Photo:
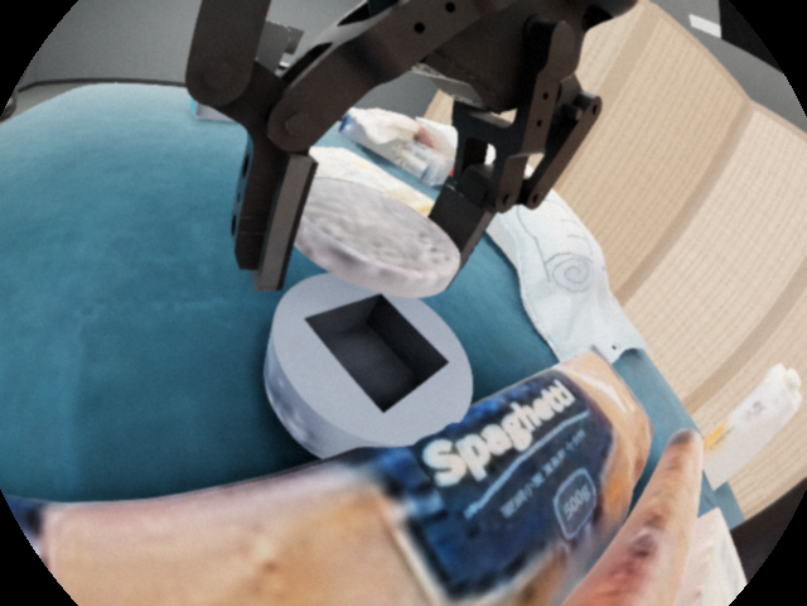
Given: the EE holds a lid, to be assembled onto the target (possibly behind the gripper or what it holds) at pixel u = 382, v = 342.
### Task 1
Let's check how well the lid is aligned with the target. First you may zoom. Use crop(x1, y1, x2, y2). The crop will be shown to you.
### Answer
crop(130, 50, 570, 490)
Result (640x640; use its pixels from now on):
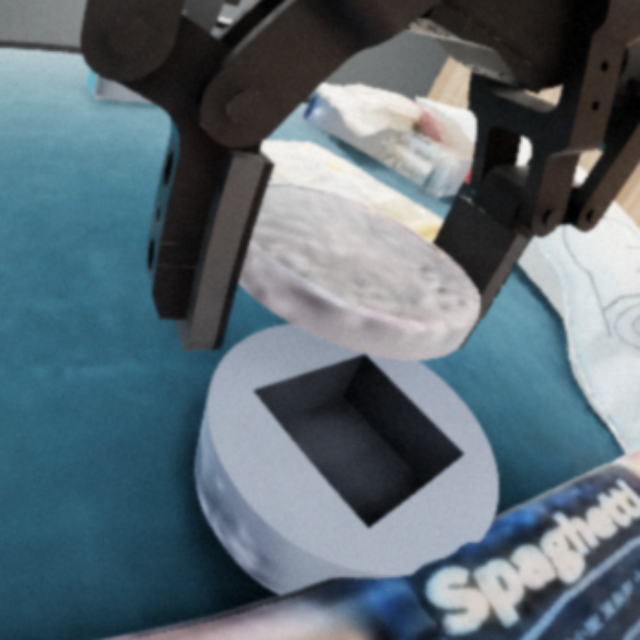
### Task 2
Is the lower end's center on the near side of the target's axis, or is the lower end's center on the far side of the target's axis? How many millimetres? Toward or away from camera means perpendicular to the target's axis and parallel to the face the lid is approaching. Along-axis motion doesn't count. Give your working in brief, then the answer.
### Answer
Lower end at [348, 267], target at [367, 425]
Gap along the axis ≈ 12.9 mm
Pushed straight on, it lands at [327, 312]
Its miss has a component of 81.1 px to the far side
Scale that way ≈ 2.81 px/mm
Offset = 81.1 / 2.81 = 28.9 mm
Final answer: far side, 28.9 mm
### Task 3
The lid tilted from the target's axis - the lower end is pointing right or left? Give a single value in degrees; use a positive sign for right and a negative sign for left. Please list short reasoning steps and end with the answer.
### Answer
Lower end at [348, 267]
10 mm back along its center line: [367, 229]
If it were straight, that would be at [367, 229]
The difference has a component of 0.3 px left
At about 4.64 px/mm, that's 0.3 / 4.64 = 0.1 mm
Its back end leans asin(0.1 / 10) = 1° that way, so its lower end points right
Final answer: 1
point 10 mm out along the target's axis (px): [390, 389]
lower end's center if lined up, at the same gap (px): [397, 377]
